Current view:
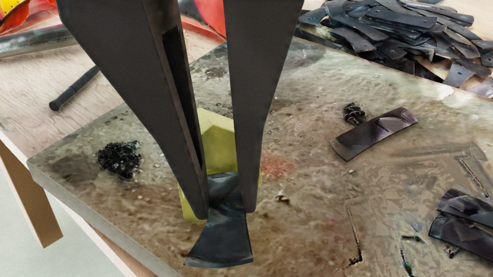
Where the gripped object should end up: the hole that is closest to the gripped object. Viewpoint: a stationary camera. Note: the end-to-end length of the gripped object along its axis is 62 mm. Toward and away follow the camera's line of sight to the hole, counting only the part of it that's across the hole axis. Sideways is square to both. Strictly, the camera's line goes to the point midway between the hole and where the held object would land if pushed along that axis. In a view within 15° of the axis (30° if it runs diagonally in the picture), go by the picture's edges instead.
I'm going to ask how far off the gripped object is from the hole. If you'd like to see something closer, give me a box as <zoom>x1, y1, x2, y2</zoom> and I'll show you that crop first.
<zoom>150, 120, 290, 260</zoom>
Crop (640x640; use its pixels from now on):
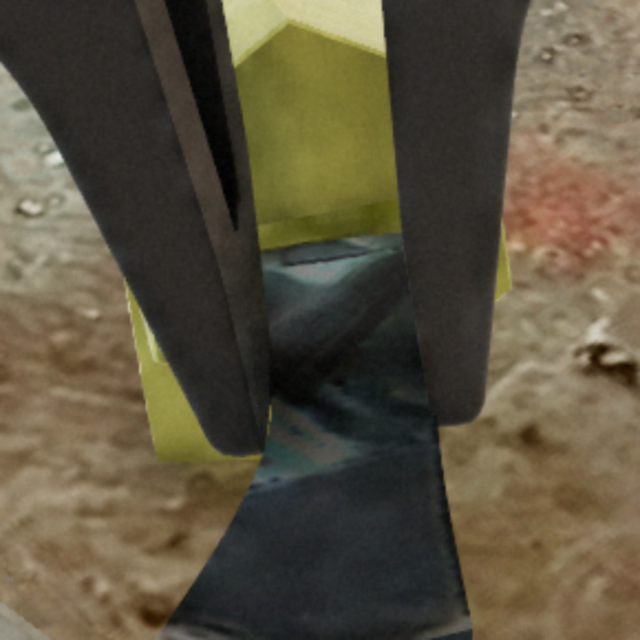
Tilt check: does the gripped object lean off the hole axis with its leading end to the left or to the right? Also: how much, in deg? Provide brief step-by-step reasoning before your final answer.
Leading end at (332, 245)
50 mm back along its center line: (319, 559)
If it were straight, that would be at (468, 471)
The difference has a component of 174.0 px to the left
At about 16.35 px/mm, that's 174.0 / 16.35 = 10.6 mm
Its back end leans asin(10.6 / 50) = 12° that way, so its leading end points to the right
Answer: right, 12°
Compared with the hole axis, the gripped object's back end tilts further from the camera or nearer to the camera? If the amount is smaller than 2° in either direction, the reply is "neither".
neither
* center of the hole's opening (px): (321, 226)
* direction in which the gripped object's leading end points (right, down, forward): [-0.03, -0.32, 0.95]
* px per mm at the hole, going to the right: 11.8
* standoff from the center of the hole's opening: 5.7 mm
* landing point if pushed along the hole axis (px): (321, 227)
